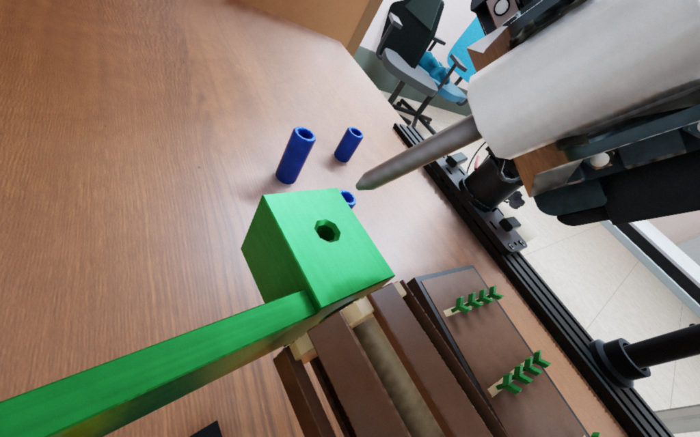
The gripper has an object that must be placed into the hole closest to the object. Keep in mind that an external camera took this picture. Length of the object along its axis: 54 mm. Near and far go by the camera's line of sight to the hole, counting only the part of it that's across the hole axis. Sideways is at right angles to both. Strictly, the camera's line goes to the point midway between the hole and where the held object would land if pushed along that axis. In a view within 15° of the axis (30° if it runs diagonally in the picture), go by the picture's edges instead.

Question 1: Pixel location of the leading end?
[357, 187]
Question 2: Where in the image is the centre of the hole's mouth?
[327, 230]
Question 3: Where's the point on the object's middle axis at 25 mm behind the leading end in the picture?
[450, 139]
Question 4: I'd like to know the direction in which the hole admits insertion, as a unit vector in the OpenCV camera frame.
[-0.46, 0.61, 0.64]
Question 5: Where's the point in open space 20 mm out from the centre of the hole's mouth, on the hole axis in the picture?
[361, 183]
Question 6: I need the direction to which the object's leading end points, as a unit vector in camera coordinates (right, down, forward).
[-0.66, 0.27, 0.70]
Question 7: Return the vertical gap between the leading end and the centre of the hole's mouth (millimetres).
19.5
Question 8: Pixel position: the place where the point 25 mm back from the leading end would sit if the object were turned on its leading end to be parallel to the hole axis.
[421, 96]
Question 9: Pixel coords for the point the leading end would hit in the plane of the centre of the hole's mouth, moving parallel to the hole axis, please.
[325, 233]
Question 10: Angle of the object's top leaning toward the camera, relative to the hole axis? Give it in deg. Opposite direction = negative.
10
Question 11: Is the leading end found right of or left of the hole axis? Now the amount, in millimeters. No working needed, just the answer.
0.2 mm left
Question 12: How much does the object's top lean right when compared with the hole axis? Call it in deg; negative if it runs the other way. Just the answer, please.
21
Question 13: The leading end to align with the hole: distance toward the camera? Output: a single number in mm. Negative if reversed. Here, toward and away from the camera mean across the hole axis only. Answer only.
-1.6
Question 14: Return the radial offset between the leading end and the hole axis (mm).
1.6
